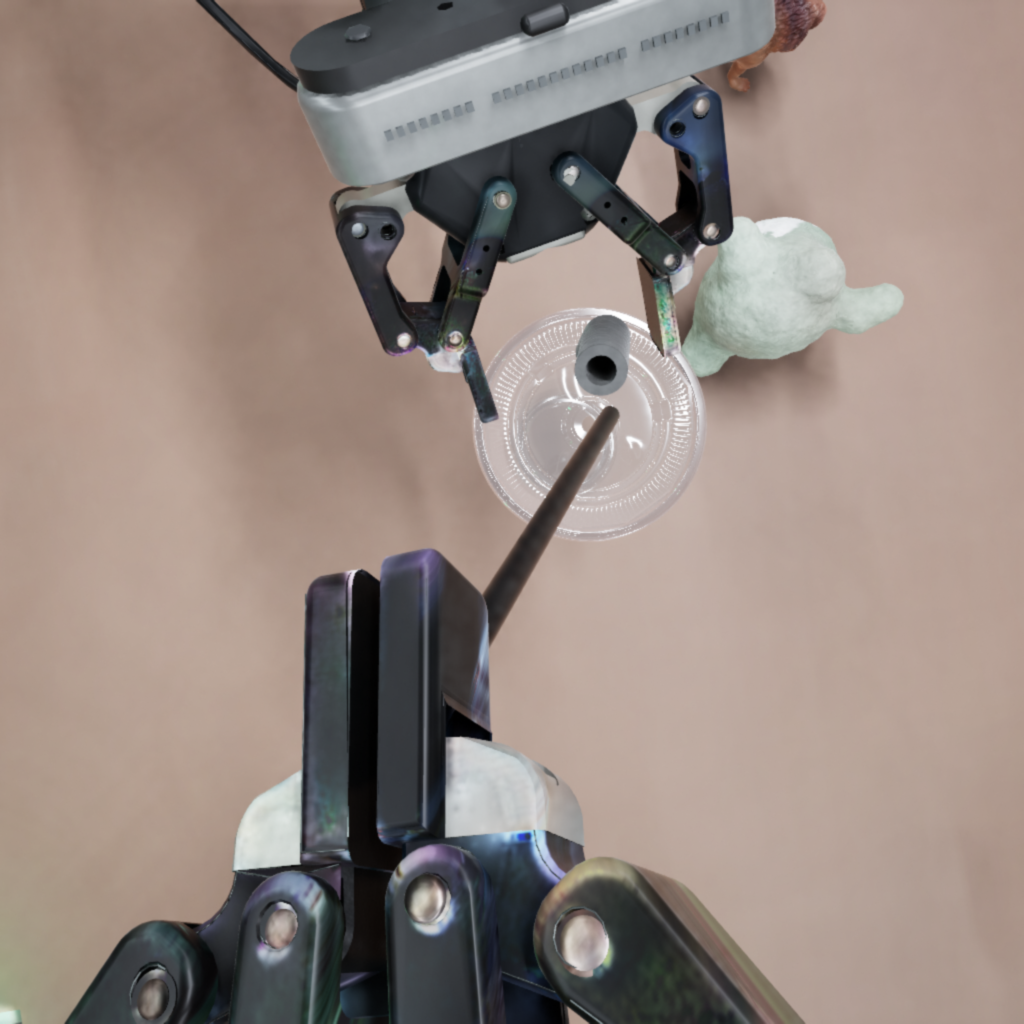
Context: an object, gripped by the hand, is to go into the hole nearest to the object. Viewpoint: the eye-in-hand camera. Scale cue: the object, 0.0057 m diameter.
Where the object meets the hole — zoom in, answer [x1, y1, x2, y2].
[520, 320, 670, 470]
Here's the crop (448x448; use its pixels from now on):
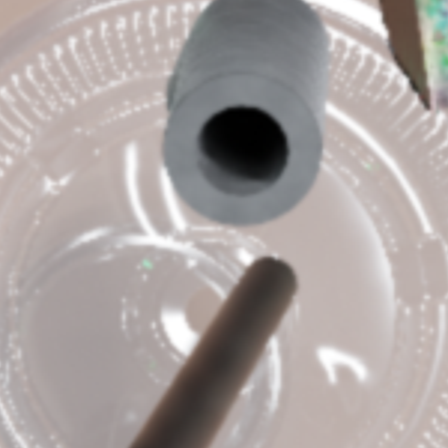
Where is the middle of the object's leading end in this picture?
(269, 284)
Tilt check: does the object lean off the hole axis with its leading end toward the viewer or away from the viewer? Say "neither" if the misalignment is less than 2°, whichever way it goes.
away
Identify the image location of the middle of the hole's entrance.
(241, 151)
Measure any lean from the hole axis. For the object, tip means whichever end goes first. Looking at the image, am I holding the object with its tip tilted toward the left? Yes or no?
No
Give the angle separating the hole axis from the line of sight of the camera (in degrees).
16.8°
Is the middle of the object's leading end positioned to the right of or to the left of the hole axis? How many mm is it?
right, 5 mm
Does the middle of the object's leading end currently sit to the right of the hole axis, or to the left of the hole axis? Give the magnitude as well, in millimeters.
right, 5 mm
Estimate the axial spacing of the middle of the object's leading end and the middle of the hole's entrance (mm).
51 mm
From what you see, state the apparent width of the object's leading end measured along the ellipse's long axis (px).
57 px
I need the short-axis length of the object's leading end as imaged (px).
55 px
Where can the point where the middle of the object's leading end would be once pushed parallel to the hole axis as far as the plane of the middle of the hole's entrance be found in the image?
(287, 140)
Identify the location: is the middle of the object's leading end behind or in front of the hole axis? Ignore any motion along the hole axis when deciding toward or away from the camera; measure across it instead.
in front
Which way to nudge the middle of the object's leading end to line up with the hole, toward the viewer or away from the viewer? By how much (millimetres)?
away, 2 mm
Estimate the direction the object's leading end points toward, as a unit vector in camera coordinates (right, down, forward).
[0.24, -0.34, 0.91]
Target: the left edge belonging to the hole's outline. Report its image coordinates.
(195, 145)
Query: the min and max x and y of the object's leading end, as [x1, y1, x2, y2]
[240, 256, 298, 312]
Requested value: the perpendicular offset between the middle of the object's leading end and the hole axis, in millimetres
5 mm
